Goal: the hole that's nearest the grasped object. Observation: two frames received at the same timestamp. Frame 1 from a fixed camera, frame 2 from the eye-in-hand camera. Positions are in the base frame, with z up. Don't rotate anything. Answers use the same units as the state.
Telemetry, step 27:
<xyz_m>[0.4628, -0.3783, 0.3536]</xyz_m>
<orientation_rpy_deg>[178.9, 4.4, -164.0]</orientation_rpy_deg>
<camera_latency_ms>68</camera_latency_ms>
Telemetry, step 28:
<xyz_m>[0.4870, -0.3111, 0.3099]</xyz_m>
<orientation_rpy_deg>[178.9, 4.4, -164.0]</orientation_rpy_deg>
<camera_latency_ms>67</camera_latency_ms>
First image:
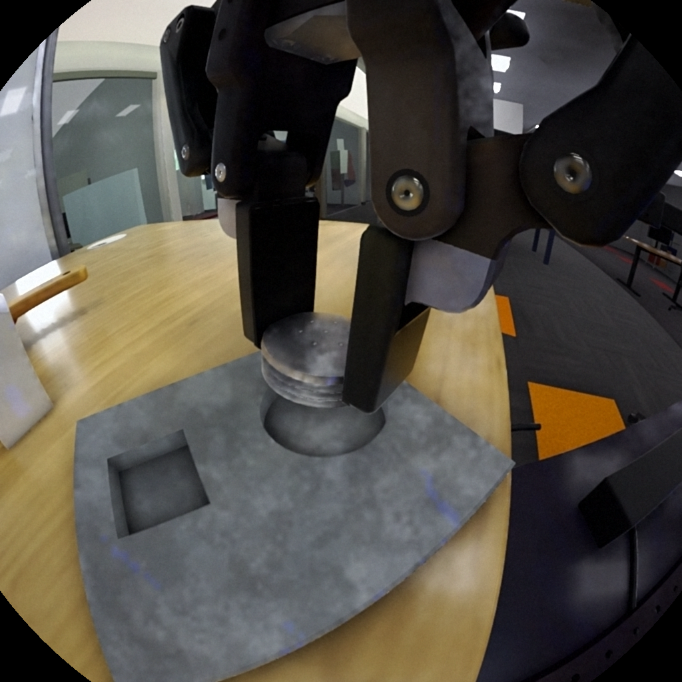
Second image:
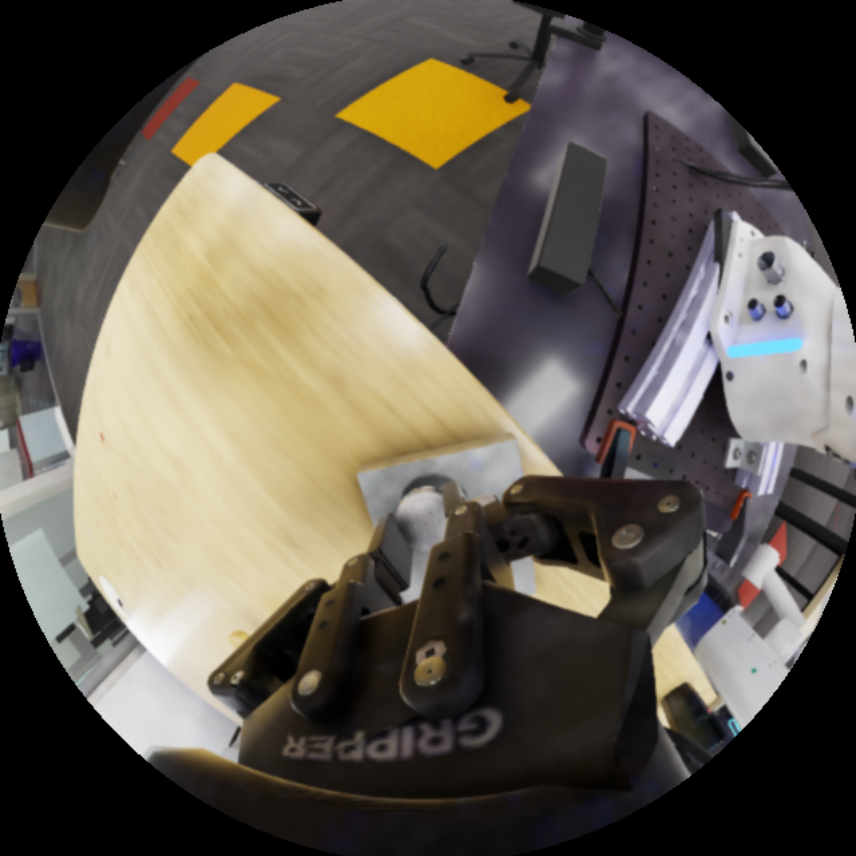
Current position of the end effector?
[0.4870, -0.3111, 0.3099]
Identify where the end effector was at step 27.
[0.4628, -0.3783, 0.3536]
